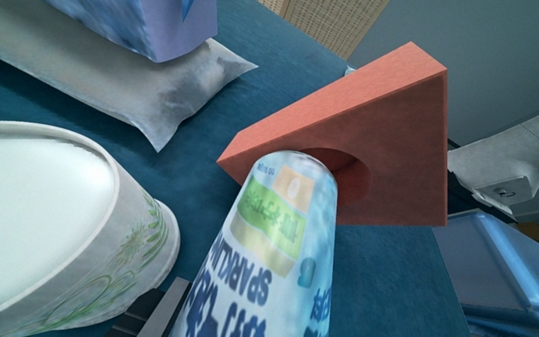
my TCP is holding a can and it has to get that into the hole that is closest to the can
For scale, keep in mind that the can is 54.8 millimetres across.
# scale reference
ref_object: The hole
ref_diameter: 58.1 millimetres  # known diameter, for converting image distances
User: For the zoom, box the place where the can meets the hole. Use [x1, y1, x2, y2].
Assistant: [170, 70, 430, 330]
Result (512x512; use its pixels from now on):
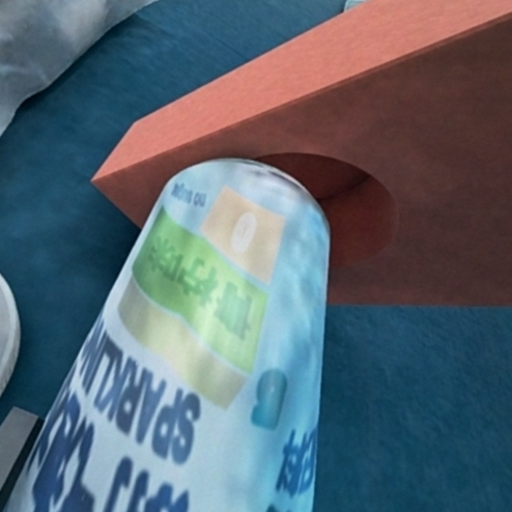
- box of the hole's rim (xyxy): [211, 152, 398, 268]
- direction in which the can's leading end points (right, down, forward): [0.31, -0.74, 0.60]
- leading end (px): (243, 209)
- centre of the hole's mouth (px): (295, 220)
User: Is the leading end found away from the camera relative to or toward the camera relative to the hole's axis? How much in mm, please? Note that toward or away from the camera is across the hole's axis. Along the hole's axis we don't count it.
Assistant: 1.8 mm toward
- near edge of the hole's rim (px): (315, 154)
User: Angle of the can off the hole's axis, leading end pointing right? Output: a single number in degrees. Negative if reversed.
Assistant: 1
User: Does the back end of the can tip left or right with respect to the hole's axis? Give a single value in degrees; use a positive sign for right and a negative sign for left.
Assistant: -1
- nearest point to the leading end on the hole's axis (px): (295, 223)
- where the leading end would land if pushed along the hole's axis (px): (244, 207)
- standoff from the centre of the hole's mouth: 1.2 mm
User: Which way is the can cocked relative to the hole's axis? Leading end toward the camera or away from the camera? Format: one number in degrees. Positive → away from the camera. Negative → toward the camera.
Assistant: -2
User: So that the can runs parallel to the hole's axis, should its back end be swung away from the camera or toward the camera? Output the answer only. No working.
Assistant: toward
